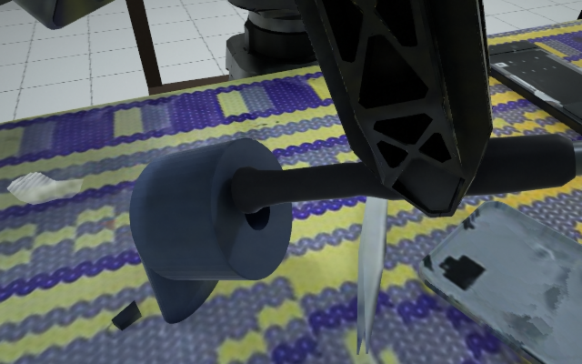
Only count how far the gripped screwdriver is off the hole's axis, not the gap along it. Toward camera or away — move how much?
11.1 mm away from the camera.
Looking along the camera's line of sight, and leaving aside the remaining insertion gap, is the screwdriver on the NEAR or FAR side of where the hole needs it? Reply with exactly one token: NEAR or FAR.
NEAR
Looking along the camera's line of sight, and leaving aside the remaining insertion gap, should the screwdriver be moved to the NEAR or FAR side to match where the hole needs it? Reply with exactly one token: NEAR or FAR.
FAR
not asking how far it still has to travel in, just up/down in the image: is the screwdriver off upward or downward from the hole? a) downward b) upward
b
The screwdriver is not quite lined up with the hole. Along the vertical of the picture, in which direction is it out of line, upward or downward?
Upward
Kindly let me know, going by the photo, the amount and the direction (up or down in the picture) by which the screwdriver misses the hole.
Up, 6.6 mm
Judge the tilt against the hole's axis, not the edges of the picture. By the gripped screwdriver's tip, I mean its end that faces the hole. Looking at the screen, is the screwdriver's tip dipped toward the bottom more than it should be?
No
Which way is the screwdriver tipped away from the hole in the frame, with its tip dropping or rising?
rising
